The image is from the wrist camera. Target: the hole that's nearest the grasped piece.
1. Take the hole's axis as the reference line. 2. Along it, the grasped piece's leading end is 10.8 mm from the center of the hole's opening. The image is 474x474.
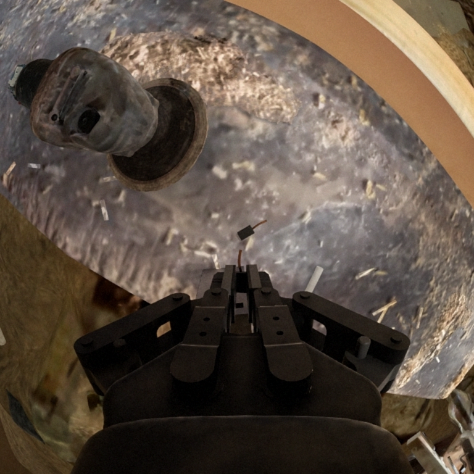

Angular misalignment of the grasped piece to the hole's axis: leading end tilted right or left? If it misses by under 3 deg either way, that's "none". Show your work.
Leading end at (241, 291)
20 mm back along its center line: (240, 263)
If it were straight, that would be at (238, 264)
The difference has a component of 2.2 px right
At about 1.53 px/mm, that's 2.2 / 1.53 = 1.4 mm
Its tail end leans asin(1.4 / 20) = 4° that way, so its leading end points left
Final answer: left
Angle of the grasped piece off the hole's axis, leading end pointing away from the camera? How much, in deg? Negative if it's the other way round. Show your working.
Leading end at (241, 291)
20 mm back along its center line: (240, 263)
If it were straight, that would be at (238, 264)
The difference has a component of 2.0 px farther from the camera
At about 0.58 px/mm, that's 2.0 / 0.58 = 3.4 mm
Its tail end leans asin(3.4 / 20) = 10° that way, so its leading end points closer to the camera
Final answer: -10
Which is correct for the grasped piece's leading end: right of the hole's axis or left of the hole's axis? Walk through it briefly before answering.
Leading end at (241, 291), hole at (236, 305)
Gap along the axis ≈ 10.8 mm
Pushed straight in, it lands at (242, 305)
Its miss has a component of 6.2 px right
Scale that way ≈ 1.44 px/mm
Offset = 6.2 / 1.44 = 4.3 mm
Final answer: right
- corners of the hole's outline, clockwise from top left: (229, 303), (243, 302), (243, 307), (229, 308)
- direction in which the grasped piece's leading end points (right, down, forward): [0.02, 1.00, 0.09]
